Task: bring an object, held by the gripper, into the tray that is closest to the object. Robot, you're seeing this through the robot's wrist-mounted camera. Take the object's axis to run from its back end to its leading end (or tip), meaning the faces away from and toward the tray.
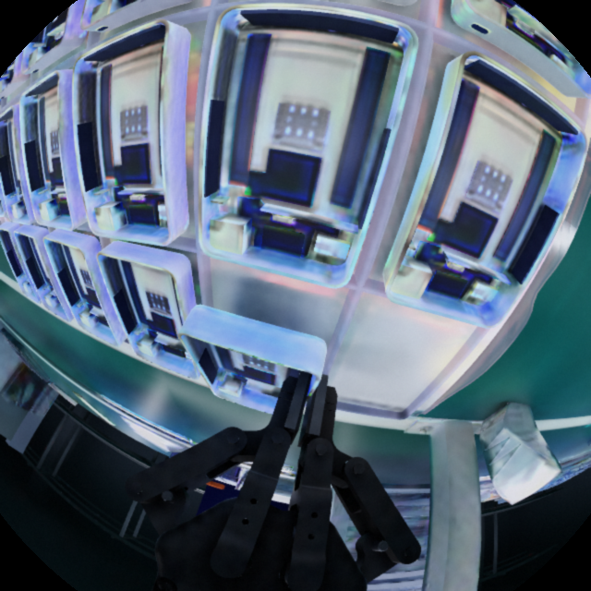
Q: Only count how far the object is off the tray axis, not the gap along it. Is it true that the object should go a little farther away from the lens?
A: No
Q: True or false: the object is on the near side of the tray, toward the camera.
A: False
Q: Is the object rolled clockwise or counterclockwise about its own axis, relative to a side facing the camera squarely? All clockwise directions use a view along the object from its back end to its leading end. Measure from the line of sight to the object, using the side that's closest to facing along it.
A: Counterclockwise
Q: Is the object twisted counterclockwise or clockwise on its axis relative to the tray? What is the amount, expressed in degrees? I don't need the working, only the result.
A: 0 deg
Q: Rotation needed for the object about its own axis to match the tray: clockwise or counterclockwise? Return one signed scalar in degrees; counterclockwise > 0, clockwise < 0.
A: 0
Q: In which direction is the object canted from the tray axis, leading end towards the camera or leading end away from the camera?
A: Towards
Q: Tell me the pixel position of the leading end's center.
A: [260, 363]
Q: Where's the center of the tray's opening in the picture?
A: [266, 347]
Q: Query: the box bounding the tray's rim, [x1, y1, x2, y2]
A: [201, 254, 355, 403]
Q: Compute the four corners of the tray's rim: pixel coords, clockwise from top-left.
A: [201, 254], [355, 290], [310, 403], [216, 377]
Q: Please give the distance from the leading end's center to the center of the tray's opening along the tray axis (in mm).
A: 11.5 mm
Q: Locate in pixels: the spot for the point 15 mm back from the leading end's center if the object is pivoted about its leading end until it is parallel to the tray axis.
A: [252, 383]
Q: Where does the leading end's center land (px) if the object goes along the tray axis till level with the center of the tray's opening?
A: [265, 350]
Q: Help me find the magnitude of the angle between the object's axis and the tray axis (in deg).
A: 13 deg
